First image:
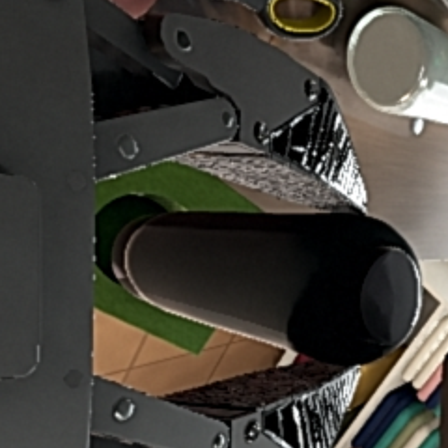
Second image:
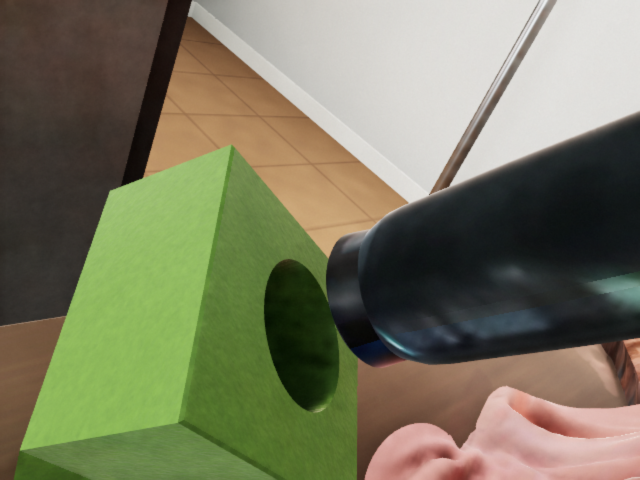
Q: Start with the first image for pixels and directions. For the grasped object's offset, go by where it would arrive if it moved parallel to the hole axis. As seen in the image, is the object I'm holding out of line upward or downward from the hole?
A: downward
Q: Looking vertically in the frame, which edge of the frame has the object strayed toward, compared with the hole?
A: The bottom edge
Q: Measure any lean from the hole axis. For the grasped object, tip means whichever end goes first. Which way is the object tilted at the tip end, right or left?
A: Left
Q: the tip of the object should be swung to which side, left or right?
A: right
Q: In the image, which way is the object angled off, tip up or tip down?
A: Tip up
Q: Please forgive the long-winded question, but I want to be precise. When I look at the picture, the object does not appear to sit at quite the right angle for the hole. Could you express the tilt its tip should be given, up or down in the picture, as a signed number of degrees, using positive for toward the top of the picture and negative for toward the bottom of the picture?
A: -2.1°
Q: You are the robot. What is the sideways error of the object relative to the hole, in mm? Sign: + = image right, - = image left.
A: -1.6 mm
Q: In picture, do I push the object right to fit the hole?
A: Yes
